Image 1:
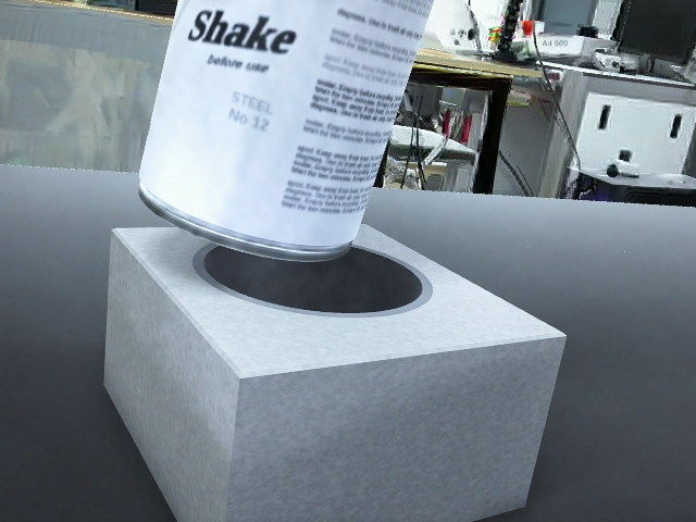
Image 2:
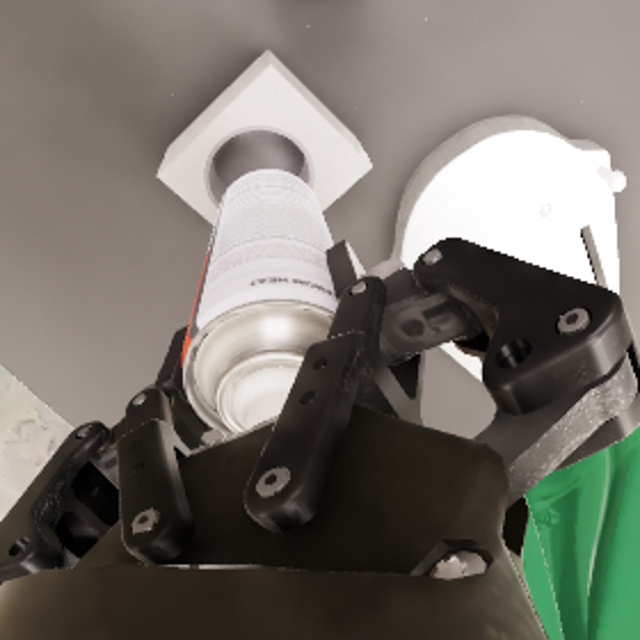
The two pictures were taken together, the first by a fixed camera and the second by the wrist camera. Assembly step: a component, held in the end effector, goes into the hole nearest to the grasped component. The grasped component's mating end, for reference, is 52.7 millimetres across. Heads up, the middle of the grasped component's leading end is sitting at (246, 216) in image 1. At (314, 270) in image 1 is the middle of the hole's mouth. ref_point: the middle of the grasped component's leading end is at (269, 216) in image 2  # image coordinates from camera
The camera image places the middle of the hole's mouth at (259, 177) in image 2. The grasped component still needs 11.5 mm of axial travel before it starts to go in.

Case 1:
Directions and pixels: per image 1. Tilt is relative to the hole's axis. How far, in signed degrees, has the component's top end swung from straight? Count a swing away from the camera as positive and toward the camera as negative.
-2°

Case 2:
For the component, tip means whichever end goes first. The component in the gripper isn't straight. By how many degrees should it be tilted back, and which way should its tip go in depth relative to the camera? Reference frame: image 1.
2°, tip toward the camera

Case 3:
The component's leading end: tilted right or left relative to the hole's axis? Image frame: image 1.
Left

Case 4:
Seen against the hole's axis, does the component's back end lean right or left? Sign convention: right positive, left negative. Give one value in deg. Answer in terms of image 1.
9
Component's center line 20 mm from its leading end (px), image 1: (269, 136)
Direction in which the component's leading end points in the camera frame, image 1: [-0.30, 0.90, 0.31]
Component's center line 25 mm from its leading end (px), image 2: (270, 233)
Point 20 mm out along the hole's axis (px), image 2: (260, 194)
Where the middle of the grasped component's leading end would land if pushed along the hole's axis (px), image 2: (268, 206)
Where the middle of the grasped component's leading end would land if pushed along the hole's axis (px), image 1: (242, 261)

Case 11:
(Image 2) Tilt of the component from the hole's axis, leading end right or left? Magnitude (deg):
1° right

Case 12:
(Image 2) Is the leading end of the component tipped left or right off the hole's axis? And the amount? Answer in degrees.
1° right
